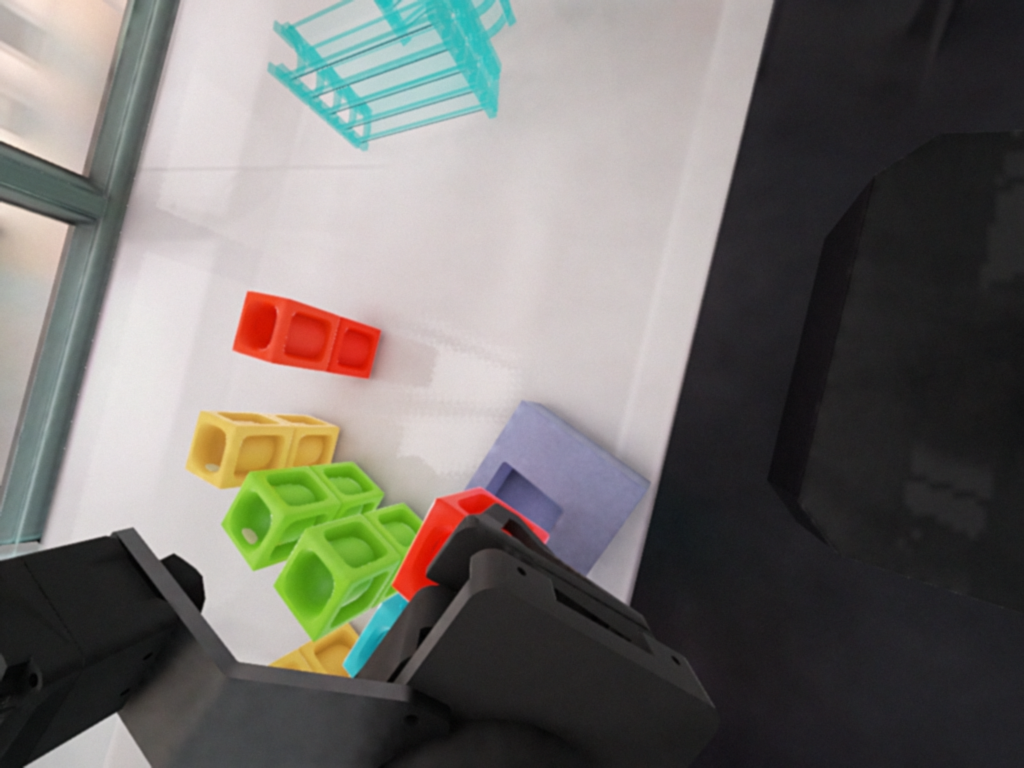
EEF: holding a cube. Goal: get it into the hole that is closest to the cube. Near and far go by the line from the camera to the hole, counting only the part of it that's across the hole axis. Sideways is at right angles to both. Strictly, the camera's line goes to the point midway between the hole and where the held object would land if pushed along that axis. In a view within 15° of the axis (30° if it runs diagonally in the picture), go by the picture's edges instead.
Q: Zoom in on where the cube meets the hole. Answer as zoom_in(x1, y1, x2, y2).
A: zoom_in(370, 390, 630, 650)
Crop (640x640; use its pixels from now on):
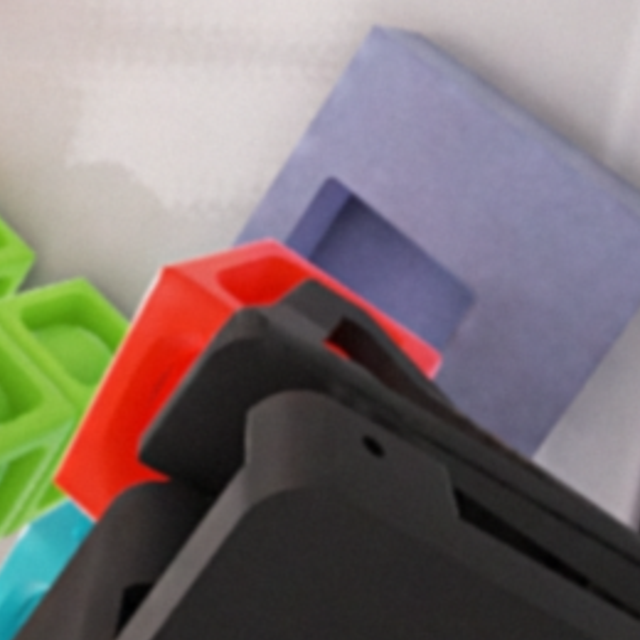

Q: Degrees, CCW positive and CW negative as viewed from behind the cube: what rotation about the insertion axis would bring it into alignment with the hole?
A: -6°

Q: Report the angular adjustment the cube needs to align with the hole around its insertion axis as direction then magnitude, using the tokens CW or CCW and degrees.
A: CW 6
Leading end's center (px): (305, 385)
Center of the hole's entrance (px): (350, 307)
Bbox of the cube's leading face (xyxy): [178, 234, 446, 547]
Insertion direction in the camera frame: [0.39, 0.11, 0.92]
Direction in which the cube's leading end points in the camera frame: [0.35, 0.13, 0.93]
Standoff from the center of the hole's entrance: 35 mm
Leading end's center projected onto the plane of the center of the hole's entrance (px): (368, 344)
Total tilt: 3°
